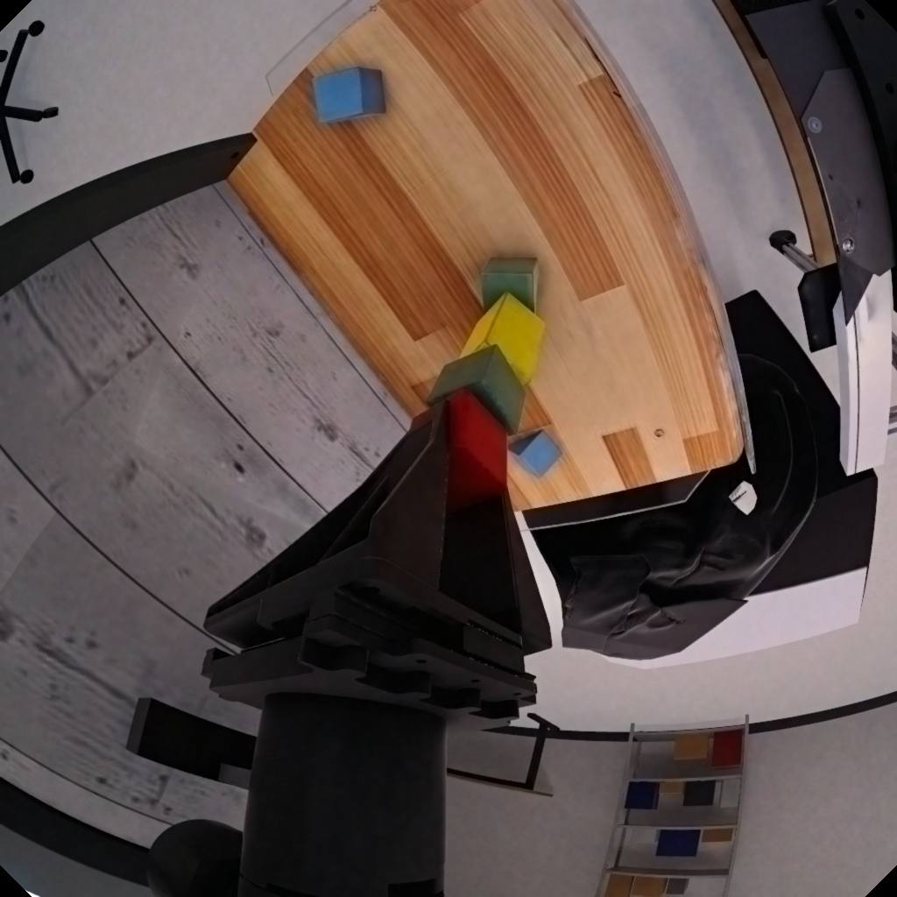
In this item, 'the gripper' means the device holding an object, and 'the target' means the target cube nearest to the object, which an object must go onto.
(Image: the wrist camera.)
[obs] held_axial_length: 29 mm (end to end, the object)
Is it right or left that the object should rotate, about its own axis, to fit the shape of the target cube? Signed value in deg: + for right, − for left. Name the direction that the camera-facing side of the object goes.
5
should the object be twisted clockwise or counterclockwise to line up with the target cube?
clockwise
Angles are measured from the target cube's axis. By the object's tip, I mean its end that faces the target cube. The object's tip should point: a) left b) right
b
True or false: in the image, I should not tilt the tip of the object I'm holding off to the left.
True
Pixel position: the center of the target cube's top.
(470,418)
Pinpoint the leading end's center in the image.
(459,426)
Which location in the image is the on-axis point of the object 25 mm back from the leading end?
(454,473)
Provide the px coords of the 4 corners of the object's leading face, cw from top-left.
(409,419), (466,386), (510,434), (454,460)
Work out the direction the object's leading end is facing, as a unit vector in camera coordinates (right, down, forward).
[0.10, -0.72, 0.69]
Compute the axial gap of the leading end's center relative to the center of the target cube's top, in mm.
5.0 mm
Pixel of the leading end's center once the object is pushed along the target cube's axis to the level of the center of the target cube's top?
(462,418)
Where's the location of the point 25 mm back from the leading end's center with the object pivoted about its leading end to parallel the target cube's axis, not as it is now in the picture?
(441,470)
